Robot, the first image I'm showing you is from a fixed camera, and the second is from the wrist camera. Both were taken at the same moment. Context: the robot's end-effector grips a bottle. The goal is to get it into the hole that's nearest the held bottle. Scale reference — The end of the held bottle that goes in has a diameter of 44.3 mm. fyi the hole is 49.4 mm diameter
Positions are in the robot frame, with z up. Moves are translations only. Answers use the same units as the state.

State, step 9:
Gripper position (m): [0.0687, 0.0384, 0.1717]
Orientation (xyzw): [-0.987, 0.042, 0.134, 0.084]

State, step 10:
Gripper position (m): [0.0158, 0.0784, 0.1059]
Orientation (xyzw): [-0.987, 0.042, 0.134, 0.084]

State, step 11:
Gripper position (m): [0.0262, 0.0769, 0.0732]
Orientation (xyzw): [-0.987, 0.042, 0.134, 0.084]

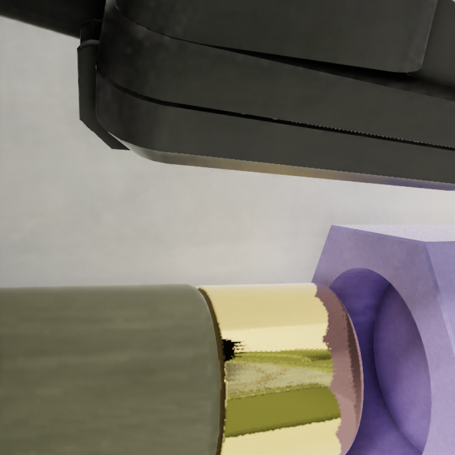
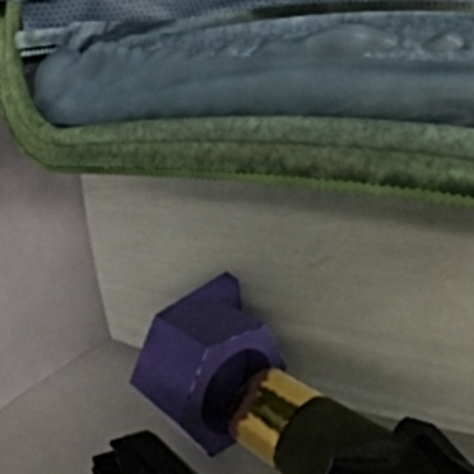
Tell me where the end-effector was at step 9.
[0.0687, 0.0384, 0.1717]
